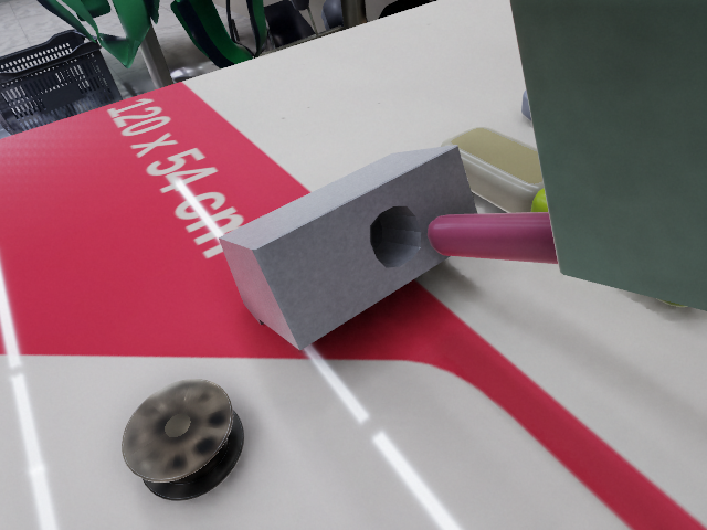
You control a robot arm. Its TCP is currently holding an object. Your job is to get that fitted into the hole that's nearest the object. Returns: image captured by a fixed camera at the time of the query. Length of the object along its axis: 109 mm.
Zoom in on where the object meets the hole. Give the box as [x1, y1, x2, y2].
[310, 120, 570, 380]
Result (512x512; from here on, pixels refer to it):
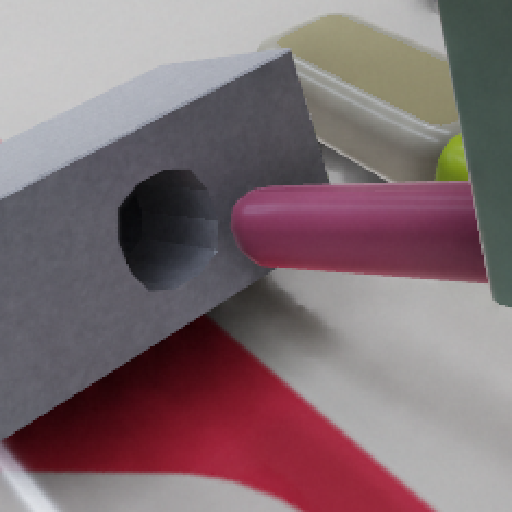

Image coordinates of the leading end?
[243, 225]

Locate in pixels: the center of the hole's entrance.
[169, 230]

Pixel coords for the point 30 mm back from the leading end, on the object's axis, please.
[433, 229]

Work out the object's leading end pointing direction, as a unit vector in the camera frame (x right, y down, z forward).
[-0.54, -0.07, 0.84]

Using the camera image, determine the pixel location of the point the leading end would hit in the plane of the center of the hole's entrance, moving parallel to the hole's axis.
[230, 223]

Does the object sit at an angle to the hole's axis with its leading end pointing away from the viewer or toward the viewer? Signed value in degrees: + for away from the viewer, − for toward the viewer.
-3.8

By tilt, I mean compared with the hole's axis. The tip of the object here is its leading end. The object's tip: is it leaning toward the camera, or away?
toward

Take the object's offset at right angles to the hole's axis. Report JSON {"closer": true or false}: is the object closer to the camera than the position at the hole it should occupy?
{"closer": false}

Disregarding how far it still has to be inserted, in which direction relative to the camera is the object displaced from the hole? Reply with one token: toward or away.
away

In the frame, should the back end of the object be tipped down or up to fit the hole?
down

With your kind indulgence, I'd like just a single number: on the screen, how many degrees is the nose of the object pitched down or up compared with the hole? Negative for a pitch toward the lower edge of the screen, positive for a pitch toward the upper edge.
-3.8°
